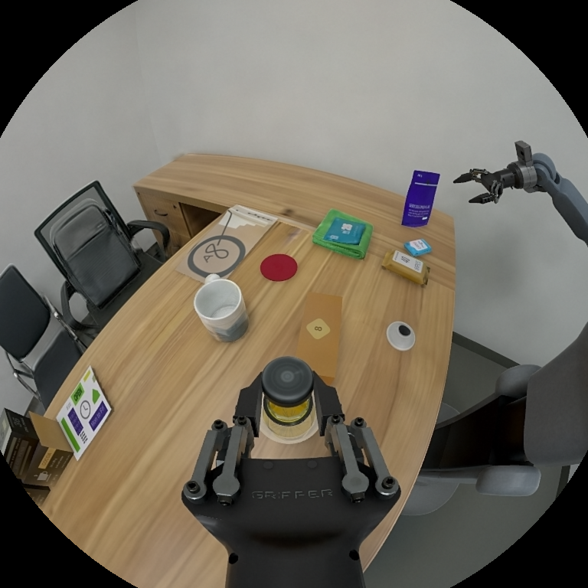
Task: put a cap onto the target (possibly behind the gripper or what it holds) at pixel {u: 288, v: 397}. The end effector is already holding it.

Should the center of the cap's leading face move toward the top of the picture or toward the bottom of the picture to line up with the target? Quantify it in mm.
10.2 mm down
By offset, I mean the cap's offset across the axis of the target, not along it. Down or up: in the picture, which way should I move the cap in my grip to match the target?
down
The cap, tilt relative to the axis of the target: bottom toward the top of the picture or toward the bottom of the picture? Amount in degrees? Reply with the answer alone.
11° down
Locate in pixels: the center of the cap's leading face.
(287, 384)
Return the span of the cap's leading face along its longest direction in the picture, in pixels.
52
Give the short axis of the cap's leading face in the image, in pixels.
45
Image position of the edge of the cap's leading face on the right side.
(313, 384)
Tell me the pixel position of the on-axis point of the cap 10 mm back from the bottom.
(287, 378)
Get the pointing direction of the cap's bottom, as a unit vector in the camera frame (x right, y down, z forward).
[-0.01, 0.75, 0.66]
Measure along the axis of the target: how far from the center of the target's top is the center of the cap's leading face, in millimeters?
Unclear from nearly end-on: roughly 1 to 21 mm. A side view would settle it.
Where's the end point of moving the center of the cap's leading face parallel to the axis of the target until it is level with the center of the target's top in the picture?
(287, 385)
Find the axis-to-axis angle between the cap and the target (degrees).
11
